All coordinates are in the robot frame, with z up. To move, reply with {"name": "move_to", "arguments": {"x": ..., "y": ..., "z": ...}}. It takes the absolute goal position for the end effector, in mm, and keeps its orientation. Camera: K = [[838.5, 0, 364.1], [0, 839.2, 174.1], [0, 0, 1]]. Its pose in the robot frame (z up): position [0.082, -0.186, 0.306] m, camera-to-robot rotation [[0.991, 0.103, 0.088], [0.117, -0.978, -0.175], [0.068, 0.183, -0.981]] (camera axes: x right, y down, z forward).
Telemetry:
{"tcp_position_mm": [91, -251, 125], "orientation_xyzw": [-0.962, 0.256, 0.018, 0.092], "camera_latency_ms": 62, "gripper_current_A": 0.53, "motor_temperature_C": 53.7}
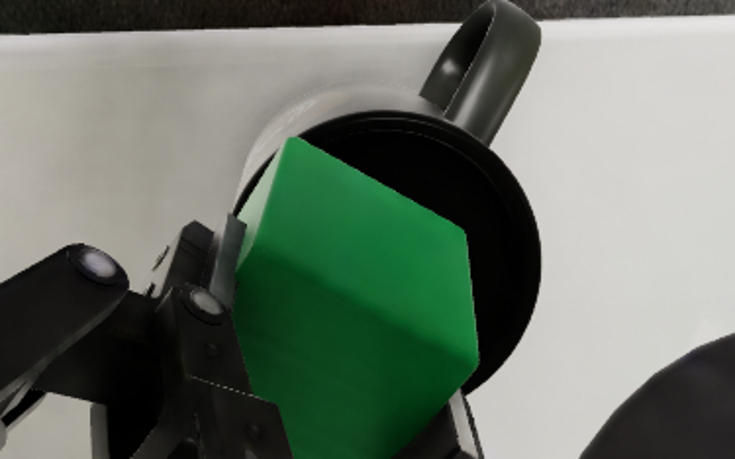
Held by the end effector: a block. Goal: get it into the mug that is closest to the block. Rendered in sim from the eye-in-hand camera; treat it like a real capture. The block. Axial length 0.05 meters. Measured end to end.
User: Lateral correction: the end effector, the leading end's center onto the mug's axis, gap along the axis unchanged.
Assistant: {"name": "move_to", "arguments": {"x": 107, "y": -259, "z": 125}}
